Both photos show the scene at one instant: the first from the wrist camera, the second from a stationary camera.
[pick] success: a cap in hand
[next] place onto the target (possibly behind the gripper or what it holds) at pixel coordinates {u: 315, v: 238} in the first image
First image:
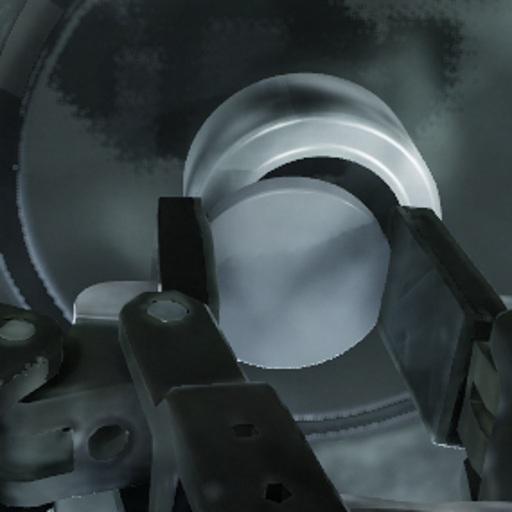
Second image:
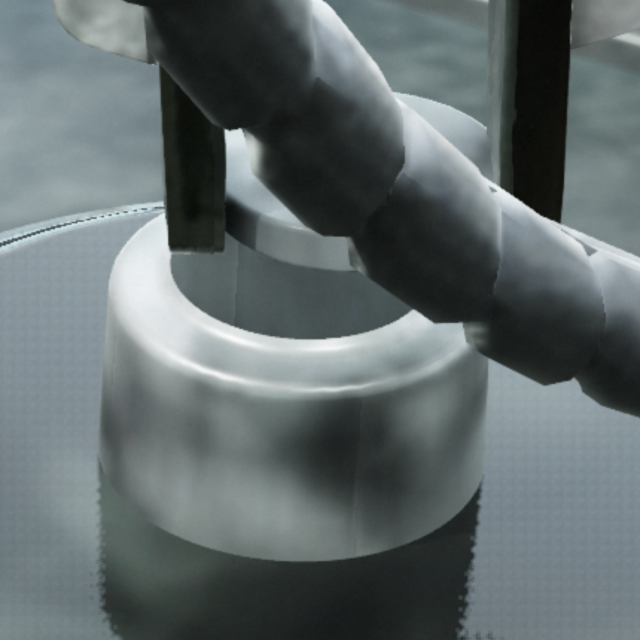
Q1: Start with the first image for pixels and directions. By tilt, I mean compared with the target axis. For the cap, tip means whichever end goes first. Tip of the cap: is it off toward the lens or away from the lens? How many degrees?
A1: Toward the lens, 3°

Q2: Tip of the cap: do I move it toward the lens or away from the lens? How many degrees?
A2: Away from the lens, 3°

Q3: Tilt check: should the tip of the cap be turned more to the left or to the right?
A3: right

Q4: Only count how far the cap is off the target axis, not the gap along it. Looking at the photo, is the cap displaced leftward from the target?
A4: Yes
